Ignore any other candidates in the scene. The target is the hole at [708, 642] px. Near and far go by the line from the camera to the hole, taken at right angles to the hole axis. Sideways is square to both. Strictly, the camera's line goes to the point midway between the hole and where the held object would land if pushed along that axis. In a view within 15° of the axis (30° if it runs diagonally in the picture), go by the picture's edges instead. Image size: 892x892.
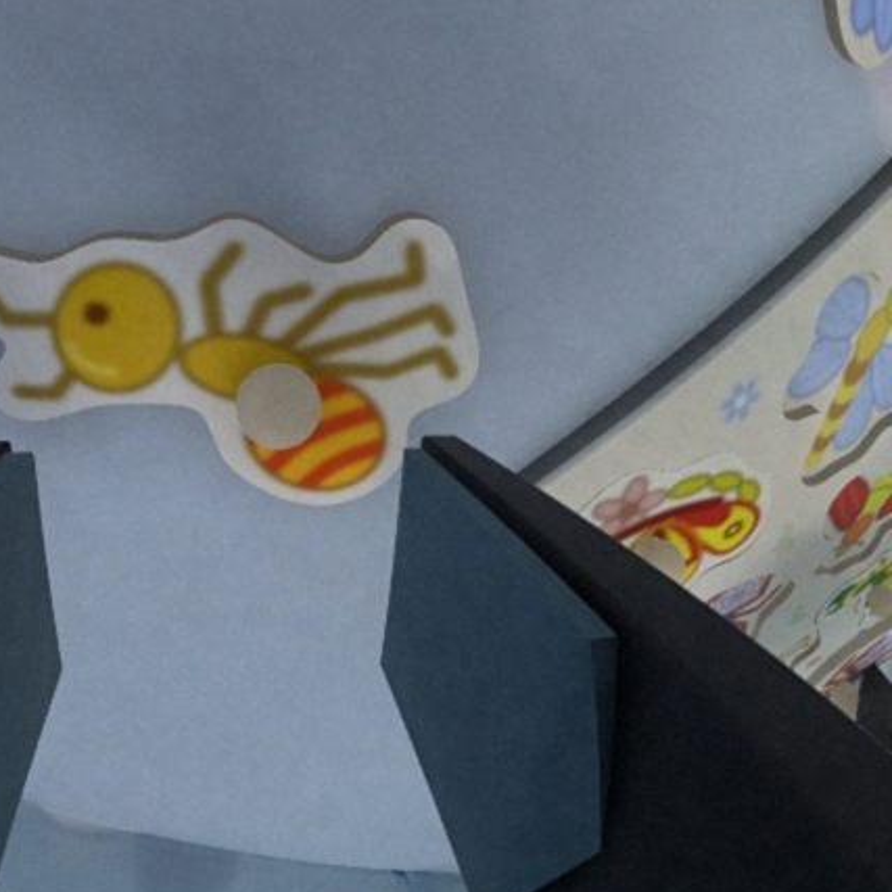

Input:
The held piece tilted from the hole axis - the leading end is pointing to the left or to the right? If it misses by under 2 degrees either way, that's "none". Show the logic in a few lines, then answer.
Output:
Leading end at (832, 680)
10 mm back along its center line: (846, 709)
If it were straight, that would be at (846, 709)
The difference has a component of 0.3 px to the left
At about 3.39 px/mm, that's 0.3 / 3.39 = 0.1 mm
Its rear end leans asin(0.1 / 10) = 1° that way, so its leading end points to the right
Final answer: none
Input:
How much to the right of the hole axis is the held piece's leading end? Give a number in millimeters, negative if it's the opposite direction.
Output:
29.9
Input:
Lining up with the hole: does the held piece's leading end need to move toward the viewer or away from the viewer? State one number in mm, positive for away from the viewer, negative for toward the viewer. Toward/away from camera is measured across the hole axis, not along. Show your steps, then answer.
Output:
Leading end at (832, 680), hole at (708, 642)
Gap along the axis ≈ 35.3 mm
Pushed straight in, it lands at (780, 586)
Its miss has a component of 3.4 px toward the viewer
Scale that way ≈ 1.04 px/mm
Offset = 3.4 / 1.04 = 3.3 mm
Final answer: 3.3
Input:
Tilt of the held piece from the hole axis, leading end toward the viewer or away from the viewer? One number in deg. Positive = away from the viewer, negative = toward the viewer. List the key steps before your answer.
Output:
If it were straight, the held piece would be seen about 79° from end-on
It's seen about 79° from end-on
Its rear end leans 79 - 79 = 0°
Final answer: 0
